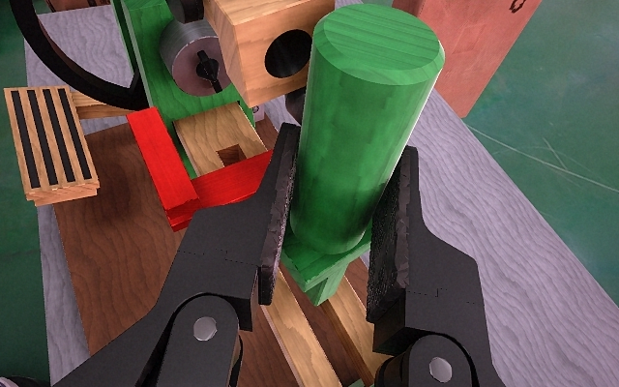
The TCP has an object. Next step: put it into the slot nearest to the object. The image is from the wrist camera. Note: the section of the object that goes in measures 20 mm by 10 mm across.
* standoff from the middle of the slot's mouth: 3.3 mm
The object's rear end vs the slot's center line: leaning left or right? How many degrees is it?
right, 0.1°
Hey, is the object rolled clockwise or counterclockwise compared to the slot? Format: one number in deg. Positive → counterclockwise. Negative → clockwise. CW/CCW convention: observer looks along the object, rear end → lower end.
5.9
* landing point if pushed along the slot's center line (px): (309, 282)
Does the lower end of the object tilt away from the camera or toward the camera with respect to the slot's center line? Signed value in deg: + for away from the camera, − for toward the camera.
-4.1
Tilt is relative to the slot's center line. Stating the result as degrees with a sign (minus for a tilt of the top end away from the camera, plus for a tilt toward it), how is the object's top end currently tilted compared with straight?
-4.1°
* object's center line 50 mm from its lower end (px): (330, 209)
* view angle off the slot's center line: 18.4°
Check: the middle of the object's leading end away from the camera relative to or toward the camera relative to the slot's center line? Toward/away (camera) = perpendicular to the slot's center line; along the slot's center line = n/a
away
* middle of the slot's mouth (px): (302, 282)
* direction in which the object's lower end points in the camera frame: [-0.11, 0.58, 0.81]
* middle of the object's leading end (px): (310, 279)
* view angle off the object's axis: 23.3°
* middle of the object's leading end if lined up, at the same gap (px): (303, 280)
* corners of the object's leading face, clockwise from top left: (285, 265), (305, 253), (335, 293), (315, 307)
